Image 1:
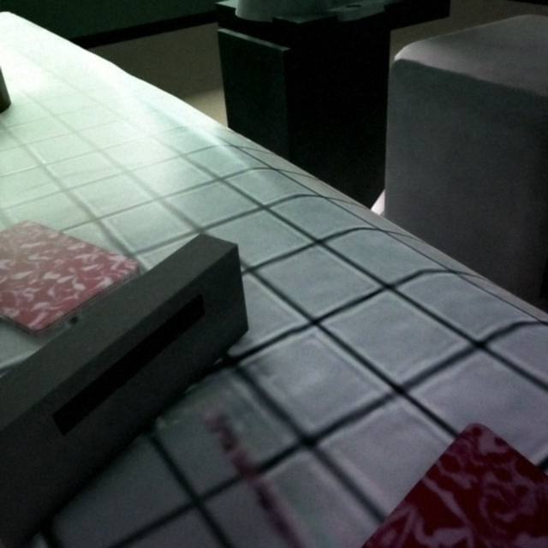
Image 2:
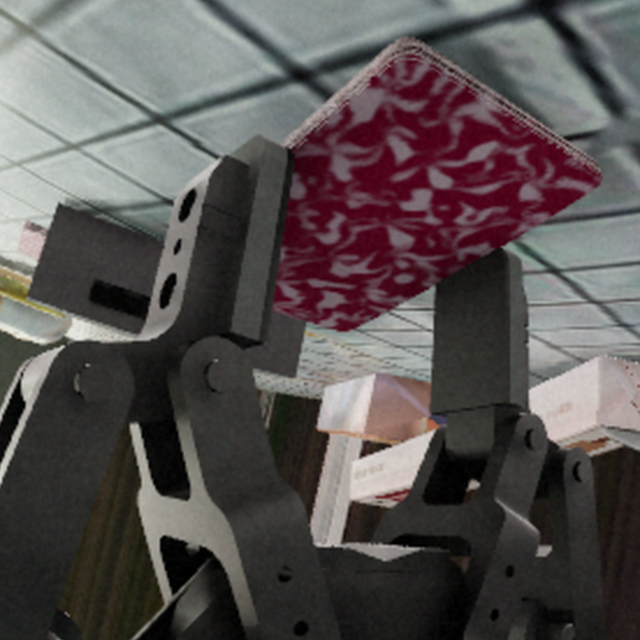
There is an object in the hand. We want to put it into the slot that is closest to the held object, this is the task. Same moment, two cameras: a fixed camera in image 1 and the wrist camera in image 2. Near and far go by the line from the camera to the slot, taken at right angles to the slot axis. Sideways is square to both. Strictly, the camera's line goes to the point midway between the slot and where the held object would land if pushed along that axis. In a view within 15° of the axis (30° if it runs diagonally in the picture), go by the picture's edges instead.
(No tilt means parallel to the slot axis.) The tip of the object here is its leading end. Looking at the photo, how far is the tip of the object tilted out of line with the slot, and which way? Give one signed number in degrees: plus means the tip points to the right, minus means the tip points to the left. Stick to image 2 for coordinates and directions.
-13°
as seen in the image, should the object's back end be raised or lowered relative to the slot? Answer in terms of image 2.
it should be lowered.
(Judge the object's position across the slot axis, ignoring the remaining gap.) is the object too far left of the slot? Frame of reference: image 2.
no
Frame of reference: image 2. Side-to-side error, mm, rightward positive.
3.4 mm
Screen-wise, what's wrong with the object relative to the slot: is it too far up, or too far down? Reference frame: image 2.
It's too far down on the screen.
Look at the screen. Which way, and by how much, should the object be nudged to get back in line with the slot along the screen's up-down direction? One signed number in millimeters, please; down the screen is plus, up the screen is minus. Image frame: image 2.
-1.2 mm
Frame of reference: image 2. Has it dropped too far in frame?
Yes
